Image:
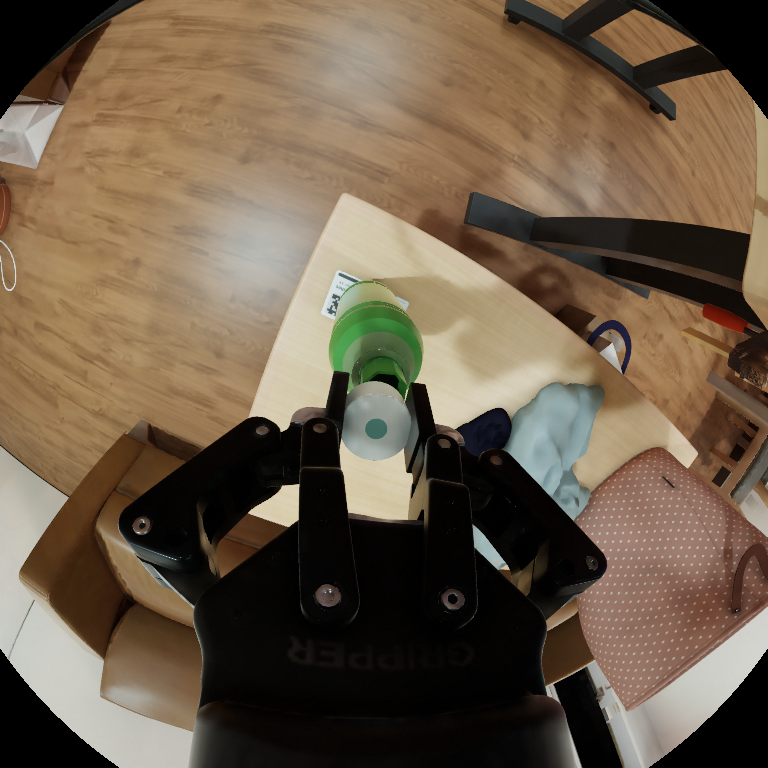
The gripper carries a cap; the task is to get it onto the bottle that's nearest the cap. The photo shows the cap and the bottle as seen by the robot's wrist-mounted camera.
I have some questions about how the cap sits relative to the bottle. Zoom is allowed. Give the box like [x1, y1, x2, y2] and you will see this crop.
[290, 360, 420, 490]
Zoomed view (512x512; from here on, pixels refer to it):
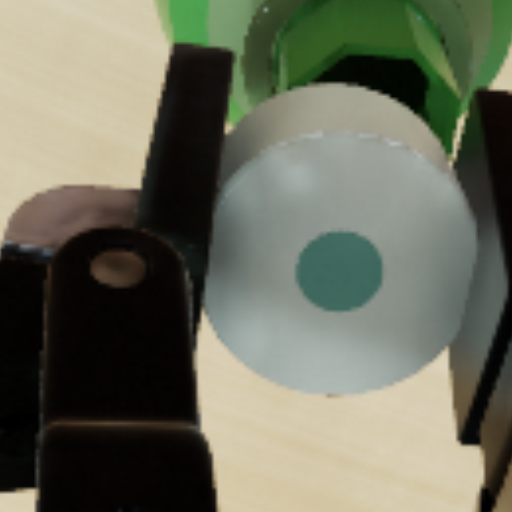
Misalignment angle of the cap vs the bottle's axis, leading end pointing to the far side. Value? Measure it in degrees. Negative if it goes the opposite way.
11
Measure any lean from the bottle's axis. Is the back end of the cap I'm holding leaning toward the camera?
Yes.
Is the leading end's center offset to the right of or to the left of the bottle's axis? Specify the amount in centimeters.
Left, 0.7 cm
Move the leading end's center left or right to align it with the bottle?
Right
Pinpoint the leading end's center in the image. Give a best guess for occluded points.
[329, 204]
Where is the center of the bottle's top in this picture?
[370, 126]
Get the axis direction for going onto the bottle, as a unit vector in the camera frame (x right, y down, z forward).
[-0.09, -0.43, 0.90]
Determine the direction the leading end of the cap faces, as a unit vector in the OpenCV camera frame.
[-0.08, -0.25, 0.96]
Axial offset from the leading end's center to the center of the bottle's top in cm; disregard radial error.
1.9 cm
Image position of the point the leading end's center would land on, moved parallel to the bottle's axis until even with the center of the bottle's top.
[320, 132]
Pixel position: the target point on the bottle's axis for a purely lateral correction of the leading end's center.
[384, 197]
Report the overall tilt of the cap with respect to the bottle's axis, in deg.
11 deg
